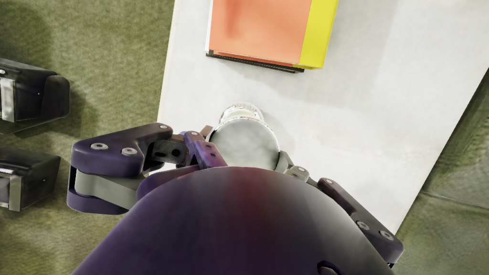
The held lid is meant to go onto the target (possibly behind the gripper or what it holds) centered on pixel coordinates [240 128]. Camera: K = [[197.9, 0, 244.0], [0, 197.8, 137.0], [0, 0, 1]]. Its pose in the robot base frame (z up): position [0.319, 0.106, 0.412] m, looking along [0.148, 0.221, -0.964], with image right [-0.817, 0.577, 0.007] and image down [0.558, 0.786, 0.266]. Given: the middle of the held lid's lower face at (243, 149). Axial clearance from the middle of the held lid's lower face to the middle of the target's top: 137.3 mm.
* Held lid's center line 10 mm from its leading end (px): (243, 152)

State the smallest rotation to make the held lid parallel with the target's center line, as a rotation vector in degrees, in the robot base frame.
[-1, 0, 0]

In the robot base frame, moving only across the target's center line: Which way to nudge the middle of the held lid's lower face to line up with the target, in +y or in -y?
+y

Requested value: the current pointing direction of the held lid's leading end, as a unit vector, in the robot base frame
[0.00, 0.02, -1.00]

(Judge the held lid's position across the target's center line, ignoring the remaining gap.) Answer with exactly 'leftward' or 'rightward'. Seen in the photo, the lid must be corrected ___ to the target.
leftward

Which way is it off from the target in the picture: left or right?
Right
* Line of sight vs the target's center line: 13 deg
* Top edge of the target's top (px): (240, 109)
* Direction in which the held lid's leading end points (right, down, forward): [0.00, -0.25, 0.97]
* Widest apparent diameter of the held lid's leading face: 69 px
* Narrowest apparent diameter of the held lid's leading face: 66 px

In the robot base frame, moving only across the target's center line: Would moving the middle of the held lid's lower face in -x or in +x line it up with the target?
+x

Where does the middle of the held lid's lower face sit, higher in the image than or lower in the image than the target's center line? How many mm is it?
12 mm higher

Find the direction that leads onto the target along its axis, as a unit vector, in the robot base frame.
[0.00, 0.00, -1.00]
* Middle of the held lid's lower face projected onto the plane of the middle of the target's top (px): (243, 121)
